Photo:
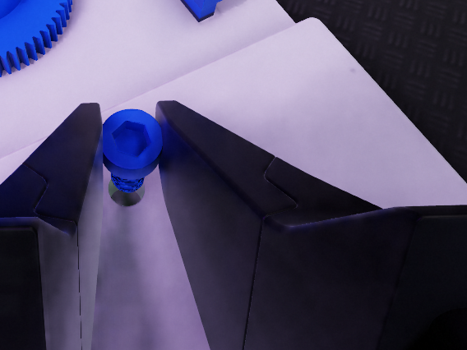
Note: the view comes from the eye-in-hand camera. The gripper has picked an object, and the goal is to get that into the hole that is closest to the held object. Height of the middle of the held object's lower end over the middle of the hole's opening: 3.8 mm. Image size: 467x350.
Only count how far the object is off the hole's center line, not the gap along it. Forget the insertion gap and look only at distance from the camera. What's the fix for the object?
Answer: Move it toward the camera.
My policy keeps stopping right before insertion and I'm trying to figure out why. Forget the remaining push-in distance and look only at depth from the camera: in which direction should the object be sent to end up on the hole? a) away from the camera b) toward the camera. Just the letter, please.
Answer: b
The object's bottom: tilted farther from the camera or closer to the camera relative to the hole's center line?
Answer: farther
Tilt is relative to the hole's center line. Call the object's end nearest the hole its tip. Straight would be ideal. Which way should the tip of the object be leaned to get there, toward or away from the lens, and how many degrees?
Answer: Toward the lens, 4°
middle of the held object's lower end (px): (127, 176)
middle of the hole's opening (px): (126, 188)
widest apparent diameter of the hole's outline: 36 px
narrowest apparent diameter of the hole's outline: 34 px
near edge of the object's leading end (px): (126, 192)
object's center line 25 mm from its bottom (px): (129, 144)
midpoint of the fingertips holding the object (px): (121, 125)
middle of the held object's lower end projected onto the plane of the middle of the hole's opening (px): (127, 181)
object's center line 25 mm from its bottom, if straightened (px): (129, 135)
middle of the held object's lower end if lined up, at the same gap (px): (126, 183)
